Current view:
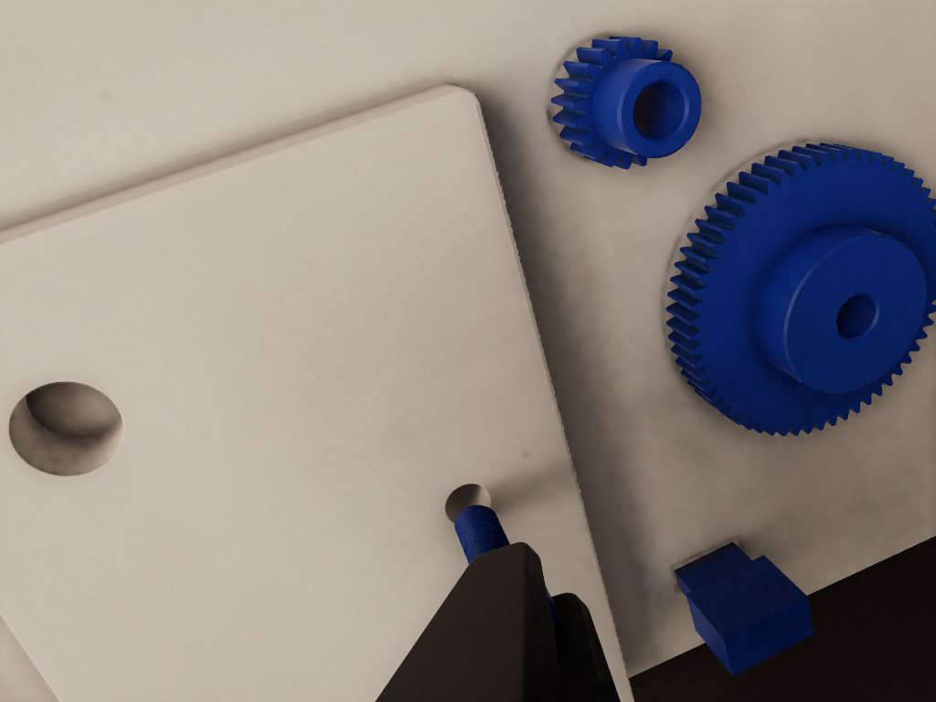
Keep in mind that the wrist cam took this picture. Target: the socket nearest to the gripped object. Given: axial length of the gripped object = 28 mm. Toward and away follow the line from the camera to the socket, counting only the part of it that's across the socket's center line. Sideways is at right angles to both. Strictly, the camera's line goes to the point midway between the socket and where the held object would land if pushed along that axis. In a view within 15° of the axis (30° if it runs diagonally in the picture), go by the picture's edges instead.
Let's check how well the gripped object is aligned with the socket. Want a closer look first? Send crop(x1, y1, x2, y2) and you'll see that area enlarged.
crop(420, 450, 530, 560)
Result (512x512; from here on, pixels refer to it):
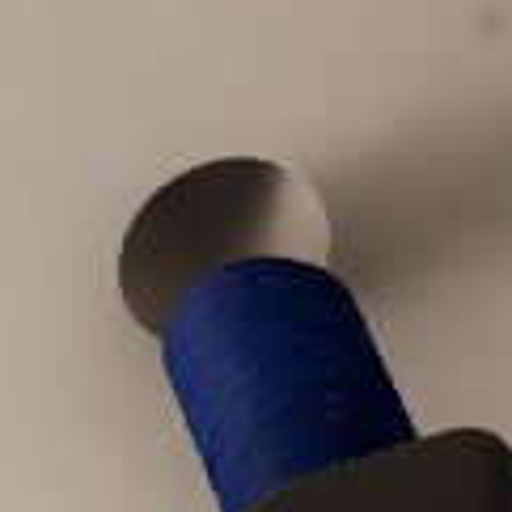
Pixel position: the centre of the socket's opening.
[225, 255]
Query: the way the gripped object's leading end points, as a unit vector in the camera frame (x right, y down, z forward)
[-0.25, -0.41, 0.88]
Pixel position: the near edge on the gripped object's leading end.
[219, 261]
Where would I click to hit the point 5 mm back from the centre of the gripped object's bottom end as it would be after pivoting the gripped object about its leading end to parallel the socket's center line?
[295, 399]
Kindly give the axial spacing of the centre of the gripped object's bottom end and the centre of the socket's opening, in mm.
5.1 mm
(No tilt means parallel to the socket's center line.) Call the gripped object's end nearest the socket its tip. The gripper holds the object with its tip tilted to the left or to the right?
The tip is tilted to the right.
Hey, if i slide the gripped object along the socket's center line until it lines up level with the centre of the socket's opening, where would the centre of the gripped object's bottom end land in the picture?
[223, 268]
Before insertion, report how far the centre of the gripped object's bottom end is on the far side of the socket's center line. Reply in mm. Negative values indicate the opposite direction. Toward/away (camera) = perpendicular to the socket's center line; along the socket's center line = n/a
+0.5
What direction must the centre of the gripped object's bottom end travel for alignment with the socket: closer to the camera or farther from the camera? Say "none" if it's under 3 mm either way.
none
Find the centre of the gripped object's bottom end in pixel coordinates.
[258, 332]
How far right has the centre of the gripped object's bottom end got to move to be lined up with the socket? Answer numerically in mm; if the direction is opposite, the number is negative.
+0.3
